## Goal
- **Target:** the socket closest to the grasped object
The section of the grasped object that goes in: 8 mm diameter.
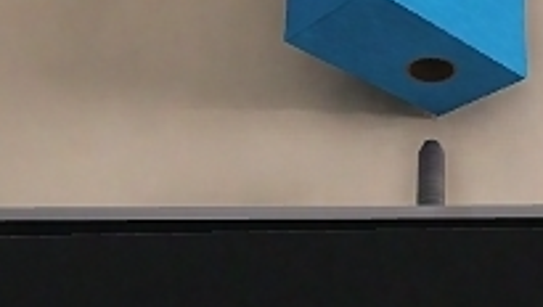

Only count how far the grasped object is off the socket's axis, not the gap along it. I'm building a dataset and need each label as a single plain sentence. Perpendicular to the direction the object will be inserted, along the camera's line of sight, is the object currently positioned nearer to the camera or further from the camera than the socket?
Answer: It is positioned further from the camera.
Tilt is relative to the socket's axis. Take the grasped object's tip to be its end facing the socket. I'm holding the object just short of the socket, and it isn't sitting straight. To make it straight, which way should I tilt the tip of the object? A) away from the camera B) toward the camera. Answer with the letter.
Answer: B
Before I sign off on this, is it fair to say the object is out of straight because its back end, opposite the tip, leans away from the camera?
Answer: No
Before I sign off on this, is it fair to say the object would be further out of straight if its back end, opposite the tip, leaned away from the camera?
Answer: No
